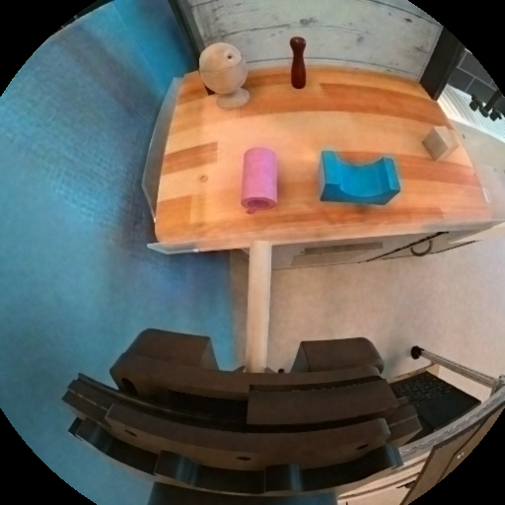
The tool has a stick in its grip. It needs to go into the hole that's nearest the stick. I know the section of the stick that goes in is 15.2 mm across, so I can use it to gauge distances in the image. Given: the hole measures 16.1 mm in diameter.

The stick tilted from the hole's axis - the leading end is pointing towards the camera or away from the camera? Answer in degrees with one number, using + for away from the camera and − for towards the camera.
-4

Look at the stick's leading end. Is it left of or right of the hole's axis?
Right

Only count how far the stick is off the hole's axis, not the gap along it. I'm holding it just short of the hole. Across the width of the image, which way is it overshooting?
To the right.
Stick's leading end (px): (260, 241)
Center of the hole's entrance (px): (258, 204)
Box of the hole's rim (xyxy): [247, 199, 269, 208]
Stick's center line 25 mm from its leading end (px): (259, 277)
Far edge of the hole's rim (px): (258, 208)
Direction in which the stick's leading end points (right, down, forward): [0.04, -1.00, 0.08]
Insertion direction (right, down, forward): [0.04, -0.99, 0.16]

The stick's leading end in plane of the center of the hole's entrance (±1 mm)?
No
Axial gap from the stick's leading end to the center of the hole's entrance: 27.6 mm
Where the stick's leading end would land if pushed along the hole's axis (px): (262, 204)
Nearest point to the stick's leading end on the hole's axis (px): (257, 241)
